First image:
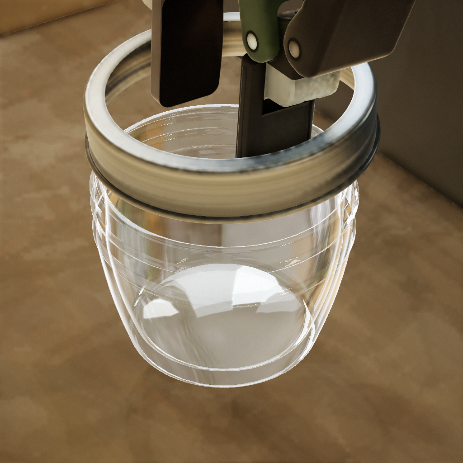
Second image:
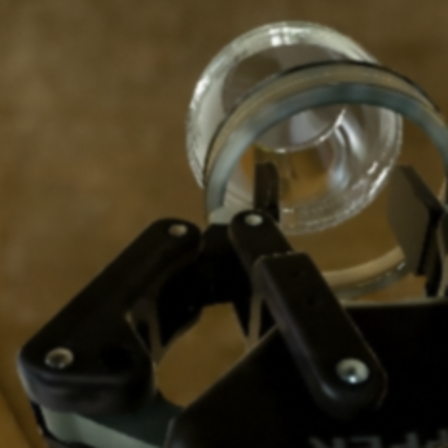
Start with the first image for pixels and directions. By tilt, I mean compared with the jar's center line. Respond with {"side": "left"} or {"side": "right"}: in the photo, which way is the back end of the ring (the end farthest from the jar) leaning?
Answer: {"side": "left"}
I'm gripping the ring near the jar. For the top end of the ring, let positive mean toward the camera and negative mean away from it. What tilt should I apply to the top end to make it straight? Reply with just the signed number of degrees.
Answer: -3
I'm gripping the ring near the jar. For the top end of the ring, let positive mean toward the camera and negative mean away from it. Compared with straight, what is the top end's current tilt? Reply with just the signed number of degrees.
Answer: 3
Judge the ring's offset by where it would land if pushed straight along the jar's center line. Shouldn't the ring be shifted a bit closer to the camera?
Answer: No
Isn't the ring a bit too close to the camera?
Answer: Yes
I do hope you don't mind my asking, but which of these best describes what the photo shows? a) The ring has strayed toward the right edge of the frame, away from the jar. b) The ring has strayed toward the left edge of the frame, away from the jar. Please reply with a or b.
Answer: a
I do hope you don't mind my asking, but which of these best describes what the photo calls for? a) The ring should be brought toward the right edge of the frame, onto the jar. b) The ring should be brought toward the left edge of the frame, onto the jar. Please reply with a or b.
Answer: b
